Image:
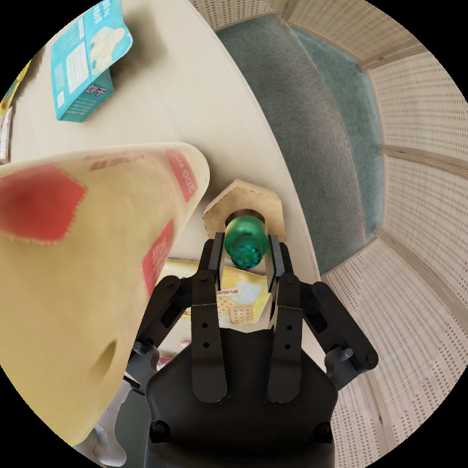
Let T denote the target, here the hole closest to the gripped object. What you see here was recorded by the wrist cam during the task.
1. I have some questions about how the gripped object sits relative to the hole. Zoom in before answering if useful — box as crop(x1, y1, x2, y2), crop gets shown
crop(180, 180, 280, 280)
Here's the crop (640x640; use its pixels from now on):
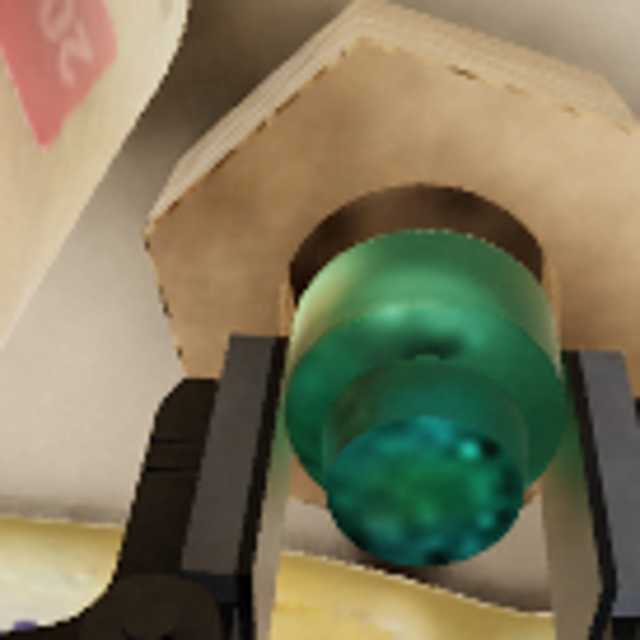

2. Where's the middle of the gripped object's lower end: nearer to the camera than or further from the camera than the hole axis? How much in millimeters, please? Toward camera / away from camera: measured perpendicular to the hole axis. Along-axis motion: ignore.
Nearer, 1.8 mm

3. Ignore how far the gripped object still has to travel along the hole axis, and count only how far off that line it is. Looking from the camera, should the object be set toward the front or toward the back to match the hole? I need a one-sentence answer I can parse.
It should be set toward the back.

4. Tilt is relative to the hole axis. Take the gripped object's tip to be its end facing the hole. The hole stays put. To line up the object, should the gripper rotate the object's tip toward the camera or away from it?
Rotate the tip 8° away from the camera.

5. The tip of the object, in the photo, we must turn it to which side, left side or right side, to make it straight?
left

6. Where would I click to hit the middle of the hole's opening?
(420, 318)

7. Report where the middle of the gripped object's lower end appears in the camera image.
(424, 340)

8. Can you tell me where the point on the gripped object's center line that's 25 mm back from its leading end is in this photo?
(423, 476)

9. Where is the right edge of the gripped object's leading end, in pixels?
(556, 334)

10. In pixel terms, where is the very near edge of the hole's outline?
(409, 184)

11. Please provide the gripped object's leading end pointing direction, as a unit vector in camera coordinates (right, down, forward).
[0.06, -0.56, 0.83]

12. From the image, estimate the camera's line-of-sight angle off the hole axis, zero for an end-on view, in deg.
25°

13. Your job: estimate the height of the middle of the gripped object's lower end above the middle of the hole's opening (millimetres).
10.4 mm

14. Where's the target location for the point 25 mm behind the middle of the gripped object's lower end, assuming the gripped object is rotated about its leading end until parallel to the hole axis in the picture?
(433, 448)

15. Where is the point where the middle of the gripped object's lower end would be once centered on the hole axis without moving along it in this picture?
(422, 354)

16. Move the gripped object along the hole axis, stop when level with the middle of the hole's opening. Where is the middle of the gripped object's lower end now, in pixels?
(422, 305)

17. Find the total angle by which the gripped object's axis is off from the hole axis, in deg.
8°
